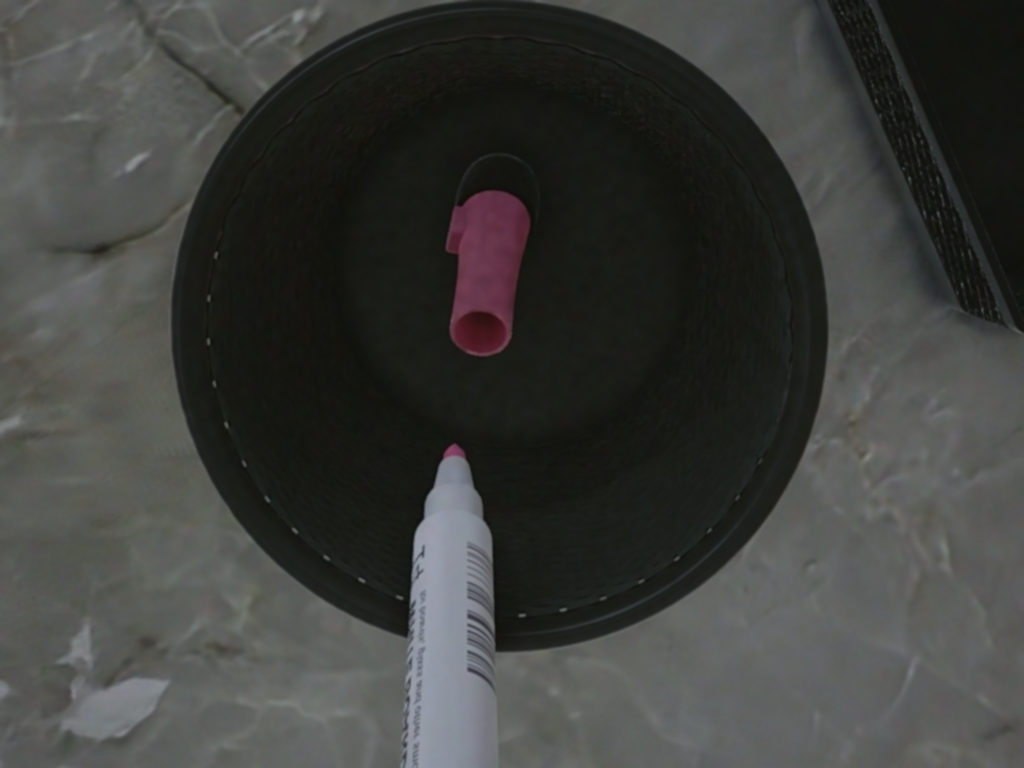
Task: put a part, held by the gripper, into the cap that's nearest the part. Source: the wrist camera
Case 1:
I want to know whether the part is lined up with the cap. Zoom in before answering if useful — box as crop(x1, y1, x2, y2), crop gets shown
crop(220, 180, 690, 650)
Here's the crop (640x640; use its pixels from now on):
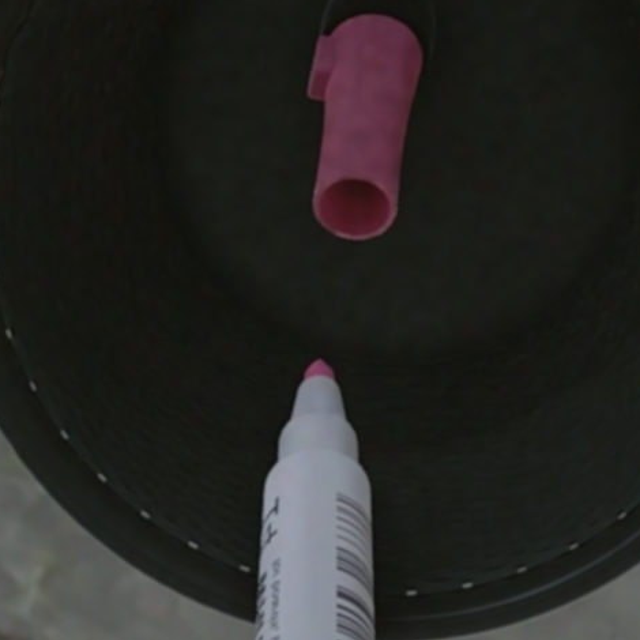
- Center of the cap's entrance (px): (354, 207)
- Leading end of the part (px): (319, 362)
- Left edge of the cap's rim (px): (318, 202)
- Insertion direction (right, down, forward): [0.06, -0.65, 0.76]
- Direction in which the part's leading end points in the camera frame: [-0.03, -0.50, 0.87]
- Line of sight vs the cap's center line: 38 degrees

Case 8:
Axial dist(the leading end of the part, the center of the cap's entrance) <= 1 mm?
No
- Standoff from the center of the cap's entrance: 27.5 mm
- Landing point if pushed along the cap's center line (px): (339, 215)

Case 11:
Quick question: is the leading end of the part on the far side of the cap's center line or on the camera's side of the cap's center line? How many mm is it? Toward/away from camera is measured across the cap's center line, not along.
Far side, 1.7 mm

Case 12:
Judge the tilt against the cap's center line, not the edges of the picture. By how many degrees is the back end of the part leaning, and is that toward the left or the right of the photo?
4°, toward the right.

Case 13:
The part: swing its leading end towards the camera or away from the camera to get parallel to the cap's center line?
Towards

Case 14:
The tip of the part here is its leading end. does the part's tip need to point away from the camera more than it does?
no
